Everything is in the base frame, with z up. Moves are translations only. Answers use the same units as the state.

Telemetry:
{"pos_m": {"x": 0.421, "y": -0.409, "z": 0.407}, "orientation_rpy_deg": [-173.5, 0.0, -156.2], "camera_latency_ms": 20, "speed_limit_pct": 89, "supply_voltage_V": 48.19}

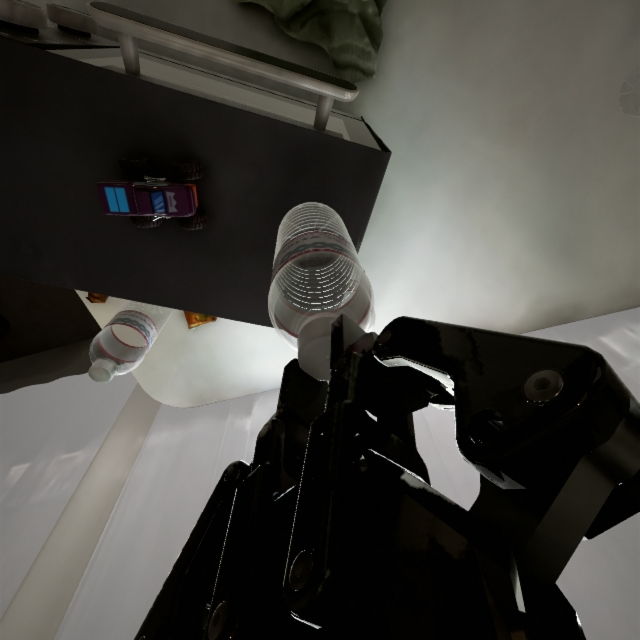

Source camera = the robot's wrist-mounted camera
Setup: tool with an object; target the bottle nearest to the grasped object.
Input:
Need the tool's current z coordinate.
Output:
0.407

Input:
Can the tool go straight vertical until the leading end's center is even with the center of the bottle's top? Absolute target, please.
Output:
{"x": 0.421, "y": -0.409, "z": 0.392}

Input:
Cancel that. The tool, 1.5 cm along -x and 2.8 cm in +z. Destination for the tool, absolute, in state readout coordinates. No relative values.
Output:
{"x": 0.406, "y": -0.409, "z": 0.435}
